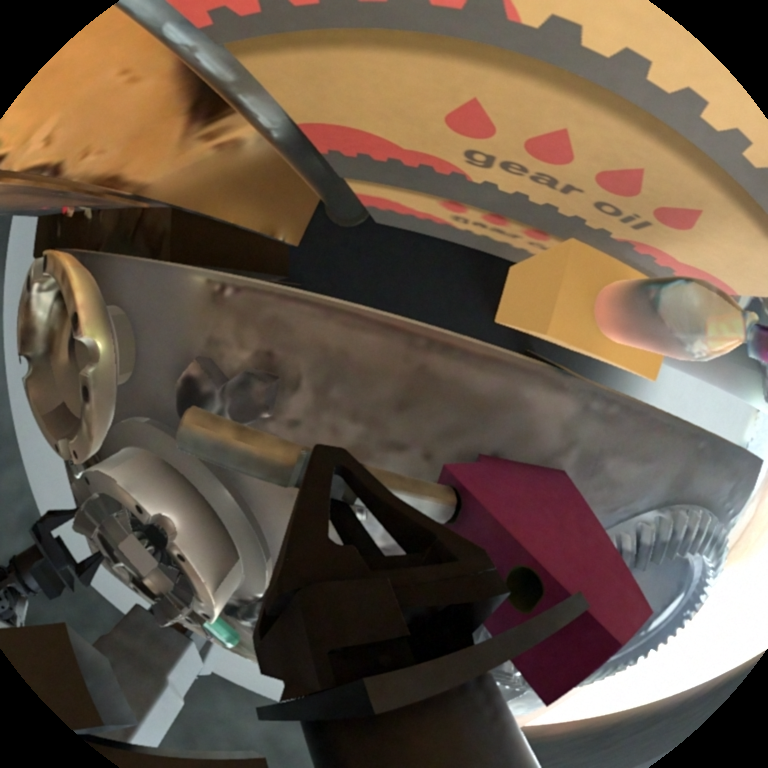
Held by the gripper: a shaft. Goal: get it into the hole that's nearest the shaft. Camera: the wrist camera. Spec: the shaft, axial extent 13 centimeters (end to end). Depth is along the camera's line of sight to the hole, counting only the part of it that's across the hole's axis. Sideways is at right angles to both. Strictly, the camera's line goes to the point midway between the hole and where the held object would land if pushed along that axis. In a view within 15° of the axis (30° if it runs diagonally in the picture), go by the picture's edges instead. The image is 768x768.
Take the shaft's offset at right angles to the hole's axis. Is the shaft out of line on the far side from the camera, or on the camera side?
On the camera side, 2.1 mm.
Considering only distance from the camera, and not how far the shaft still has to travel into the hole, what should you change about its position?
Move it farther from the camera
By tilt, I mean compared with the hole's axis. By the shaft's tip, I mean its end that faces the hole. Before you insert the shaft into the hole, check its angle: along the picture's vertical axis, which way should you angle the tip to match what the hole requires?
Up
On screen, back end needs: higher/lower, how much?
Lower, 15°
